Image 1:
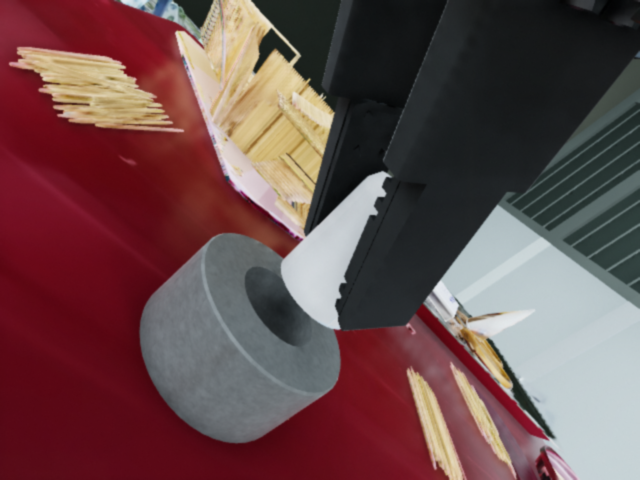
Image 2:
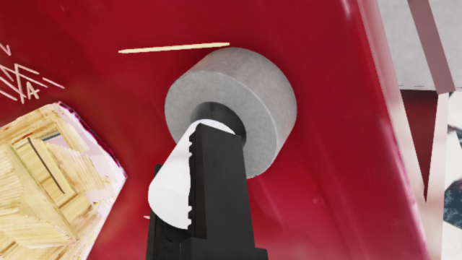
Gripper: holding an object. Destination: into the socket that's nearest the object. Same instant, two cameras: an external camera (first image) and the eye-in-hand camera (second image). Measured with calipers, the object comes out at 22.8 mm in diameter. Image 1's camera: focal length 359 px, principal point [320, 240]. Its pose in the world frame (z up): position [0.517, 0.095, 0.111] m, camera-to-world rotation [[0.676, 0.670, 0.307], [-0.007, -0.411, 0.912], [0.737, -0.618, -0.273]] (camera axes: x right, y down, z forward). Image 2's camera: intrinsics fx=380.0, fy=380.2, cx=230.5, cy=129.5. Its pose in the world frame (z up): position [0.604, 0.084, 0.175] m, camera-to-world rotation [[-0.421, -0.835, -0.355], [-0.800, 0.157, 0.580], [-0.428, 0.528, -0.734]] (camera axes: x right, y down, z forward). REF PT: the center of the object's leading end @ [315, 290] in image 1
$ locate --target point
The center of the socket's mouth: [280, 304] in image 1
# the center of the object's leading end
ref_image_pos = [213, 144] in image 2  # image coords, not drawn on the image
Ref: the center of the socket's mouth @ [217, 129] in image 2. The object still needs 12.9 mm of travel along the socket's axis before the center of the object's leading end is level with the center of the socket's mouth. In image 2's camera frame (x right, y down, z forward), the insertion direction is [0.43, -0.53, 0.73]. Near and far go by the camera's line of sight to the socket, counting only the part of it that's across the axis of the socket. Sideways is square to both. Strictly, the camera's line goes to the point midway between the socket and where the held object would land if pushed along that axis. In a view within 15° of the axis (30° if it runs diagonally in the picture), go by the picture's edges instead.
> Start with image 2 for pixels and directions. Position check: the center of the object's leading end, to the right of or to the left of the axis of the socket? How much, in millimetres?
Right, 2.5 mm
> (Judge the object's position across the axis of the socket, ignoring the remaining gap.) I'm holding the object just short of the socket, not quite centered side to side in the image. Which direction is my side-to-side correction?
Leftward.
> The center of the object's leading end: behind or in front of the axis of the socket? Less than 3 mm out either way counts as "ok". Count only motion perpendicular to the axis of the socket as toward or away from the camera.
In front
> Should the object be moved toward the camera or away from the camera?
away from the camera
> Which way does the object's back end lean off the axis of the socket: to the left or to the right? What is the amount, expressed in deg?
Right, 6 degrees
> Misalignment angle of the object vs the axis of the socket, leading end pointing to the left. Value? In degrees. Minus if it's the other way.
+6
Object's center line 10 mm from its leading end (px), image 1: [343, 265]
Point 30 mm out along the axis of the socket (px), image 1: [363, 237]
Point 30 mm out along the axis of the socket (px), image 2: [178, 175]
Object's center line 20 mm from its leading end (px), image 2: [191, 181]
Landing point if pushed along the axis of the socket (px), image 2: [228, 126]
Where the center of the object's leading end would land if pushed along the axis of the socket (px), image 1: [279, 319]
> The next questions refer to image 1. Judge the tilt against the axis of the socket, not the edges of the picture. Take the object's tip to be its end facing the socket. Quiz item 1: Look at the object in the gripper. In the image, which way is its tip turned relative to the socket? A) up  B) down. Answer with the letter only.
B
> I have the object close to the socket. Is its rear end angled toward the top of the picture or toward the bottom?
Top
